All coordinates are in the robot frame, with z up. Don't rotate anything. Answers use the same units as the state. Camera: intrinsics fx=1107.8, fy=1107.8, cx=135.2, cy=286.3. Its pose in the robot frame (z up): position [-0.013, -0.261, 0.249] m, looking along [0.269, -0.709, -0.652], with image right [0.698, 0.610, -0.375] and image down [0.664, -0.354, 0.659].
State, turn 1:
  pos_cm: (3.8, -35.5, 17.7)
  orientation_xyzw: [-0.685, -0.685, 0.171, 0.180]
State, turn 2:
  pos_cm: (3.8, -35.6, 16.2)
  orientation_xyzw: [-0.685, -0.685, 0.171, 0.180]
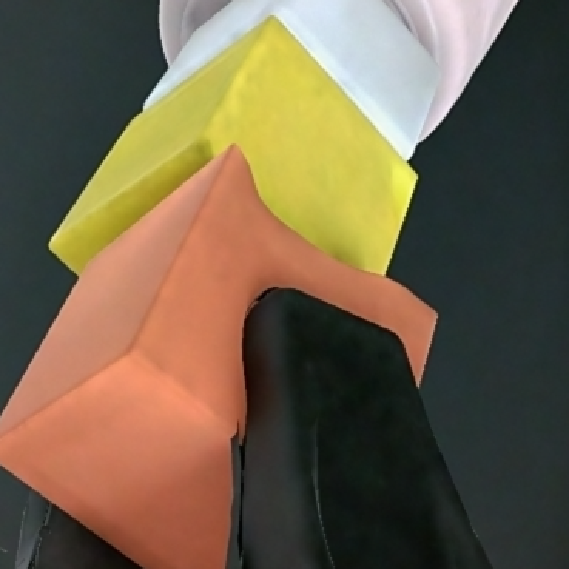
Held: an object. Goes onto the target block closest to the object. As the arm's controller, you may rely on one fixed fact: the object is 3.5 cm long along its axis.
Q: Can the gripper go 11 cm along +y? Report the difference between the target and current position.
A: (0.0, 11.0, 0.0)
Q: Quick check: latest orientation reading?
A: [-0.685, -0.685, 0.171, 0.180]
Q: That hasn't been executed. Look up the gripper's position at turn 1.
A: (3.8, -35.5, 17.7)
